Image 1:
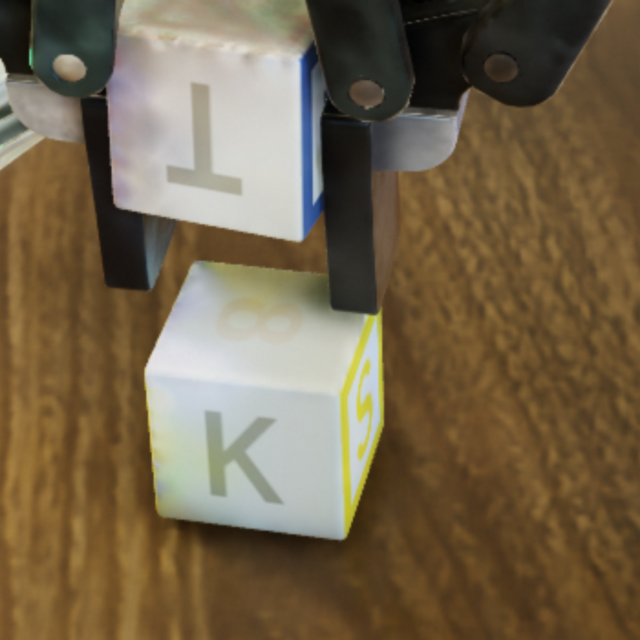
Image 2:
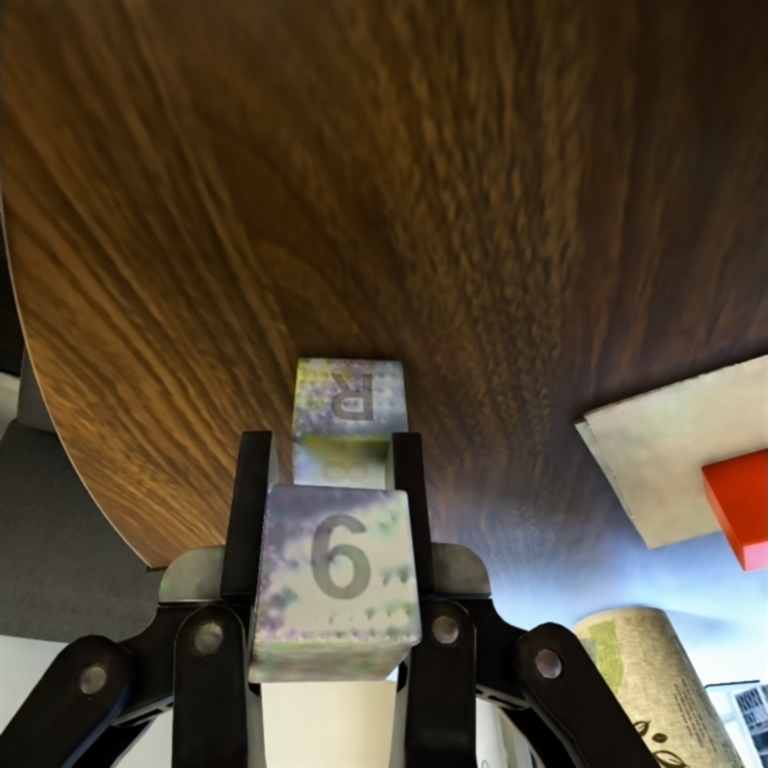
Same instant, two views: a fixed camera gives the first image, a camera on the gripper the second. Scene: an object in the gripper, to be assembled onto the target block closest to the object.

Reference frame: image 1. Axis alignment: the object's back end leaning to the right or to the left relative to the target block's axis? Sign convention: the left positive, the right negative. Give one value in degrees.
-1
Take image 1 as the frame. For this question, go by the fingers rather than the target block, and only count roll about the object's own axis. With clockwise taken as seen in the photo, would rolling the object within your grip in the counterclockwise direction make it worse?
No
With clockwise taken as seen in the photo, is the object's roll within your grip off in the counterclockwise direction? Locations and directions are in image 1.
No
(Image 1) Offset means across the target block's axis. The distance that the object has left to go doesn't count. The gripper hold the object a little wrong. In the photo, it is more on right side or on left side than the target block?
Left side
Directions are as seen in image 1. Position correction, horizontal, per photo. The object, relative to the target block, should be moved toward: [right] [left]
Right
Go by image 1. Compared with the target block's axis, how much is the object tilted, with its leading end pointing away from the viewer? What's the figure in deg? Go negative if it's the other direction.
0
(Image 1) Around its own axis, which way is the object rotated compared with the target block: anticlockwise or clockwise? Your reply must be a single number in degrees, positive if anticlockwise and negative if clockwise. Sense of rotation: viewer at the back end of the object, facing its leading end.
-8
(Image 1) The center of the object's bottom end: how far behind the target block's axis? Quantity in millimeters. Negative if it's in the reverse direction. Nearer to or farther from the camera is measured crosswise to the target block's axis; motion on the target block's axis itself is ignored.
11.3
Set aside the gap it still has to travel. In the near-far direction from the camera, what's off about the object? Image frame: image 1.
It's too far from the camera.
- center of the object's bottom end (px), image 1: x=243, y=174
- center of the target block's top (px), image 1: x=264, y=322
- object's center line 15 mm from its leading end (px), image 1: x=240, y=87
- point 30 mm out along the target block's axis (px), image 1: x=256, y=151
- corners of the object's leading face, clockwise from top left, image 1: x=189, y=107, x=372, y=140, x=302, y=247, x=111, y=209
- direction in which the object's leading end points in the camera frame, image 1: [0.04, 0.80, 0.60]
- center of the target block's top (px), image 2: x=348, y=472
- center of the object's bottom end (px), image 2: x=329, y=517
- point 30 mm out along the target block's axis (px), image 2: x=348, y=583
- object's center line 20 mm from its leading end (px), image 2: x=328, y=607
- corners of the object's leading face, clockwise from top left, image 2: x=268, y=479, x=408, y=488, x=378, y=548, x=260, y=543
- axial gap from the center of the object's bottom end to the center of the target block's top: 18.9 mm
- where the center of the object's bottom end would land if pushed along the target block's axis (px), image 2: x=330, y=449
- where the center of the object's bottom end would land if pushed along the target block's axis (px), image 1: x=248, y=279
